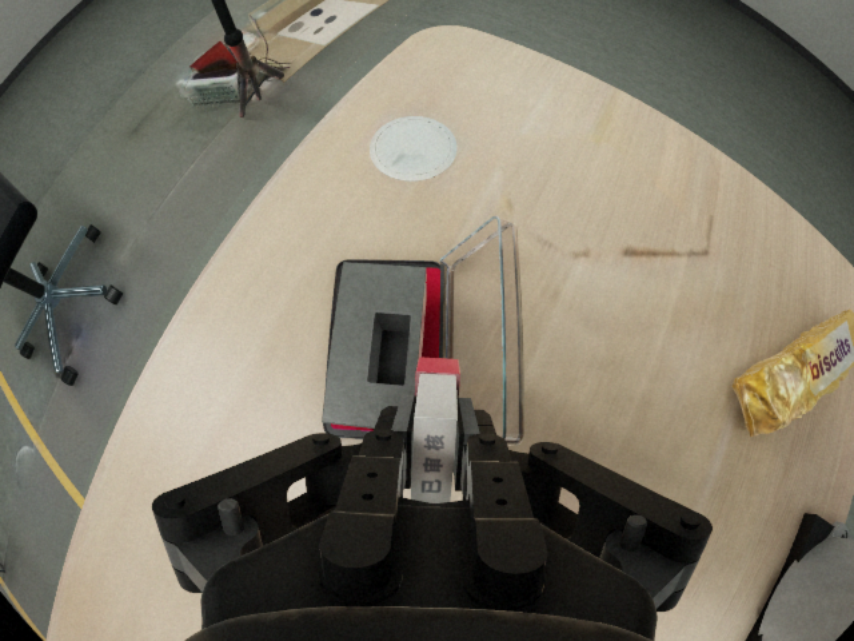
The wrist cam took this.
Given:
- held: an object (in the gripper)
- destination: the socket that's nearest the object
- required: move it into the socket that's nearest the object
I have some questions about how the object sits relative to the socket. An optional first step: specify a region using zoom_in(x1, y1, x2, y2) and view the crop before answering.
zoom_in(280, 300, 550, 570)
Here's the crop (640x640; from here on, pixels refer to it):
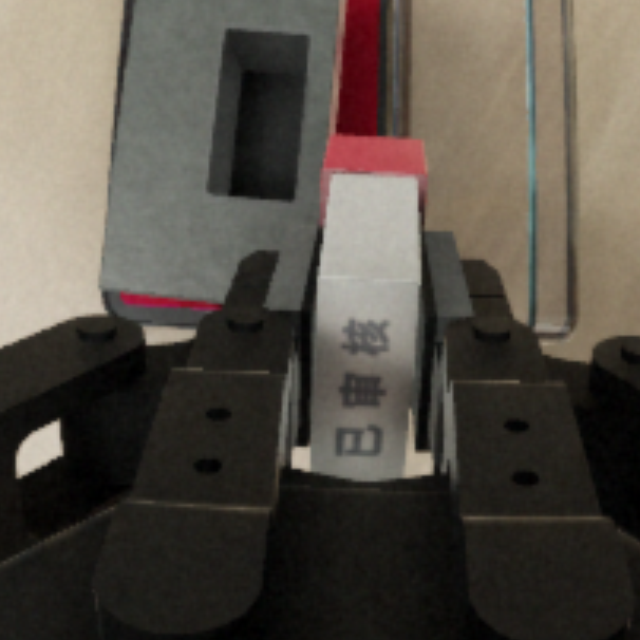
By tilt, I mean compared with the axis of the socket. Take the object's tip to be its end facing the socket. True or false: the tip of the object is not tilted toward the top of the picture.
False
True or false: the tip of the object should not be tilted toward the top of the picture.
True
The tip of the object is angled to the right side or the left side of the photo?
It is angled to the right side.
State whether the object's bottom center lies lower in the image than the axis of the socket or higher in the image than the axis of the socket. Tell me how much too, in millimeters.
Lower, 26.6 mm
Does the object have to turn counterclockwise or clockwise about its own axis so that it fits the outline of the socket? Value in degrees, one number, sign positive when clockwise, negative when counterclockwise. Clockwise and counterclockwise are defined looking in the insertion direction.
1.2
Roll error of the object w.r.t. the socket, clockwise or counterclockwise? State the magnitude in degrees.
Counterclockwise, 1.2 degrees
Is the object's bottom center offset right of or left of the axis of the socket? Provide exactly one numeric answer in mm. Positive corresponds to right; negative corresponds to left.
24.5
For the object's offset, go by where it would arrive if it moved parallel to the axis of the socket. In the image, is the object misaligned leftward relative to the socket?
No
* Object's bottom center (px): (371, 225)
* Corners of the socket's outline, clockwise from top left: (224, 28), (310, 35), (294, 202), (206, 194)
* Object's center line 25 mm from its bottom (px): (368, 276)
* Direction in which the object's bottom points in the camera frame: [0.04, -0.18, 0.98]
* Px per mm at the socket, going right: 4.5
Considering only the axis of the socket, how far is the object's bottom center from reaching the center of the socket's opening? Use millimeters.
Unclear when looking along the axis: probably 13 to 36 mm. A look from the side would settle it.
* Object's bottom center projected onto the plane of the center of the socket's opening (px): (369, 232)
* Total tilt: 26.2 degrees
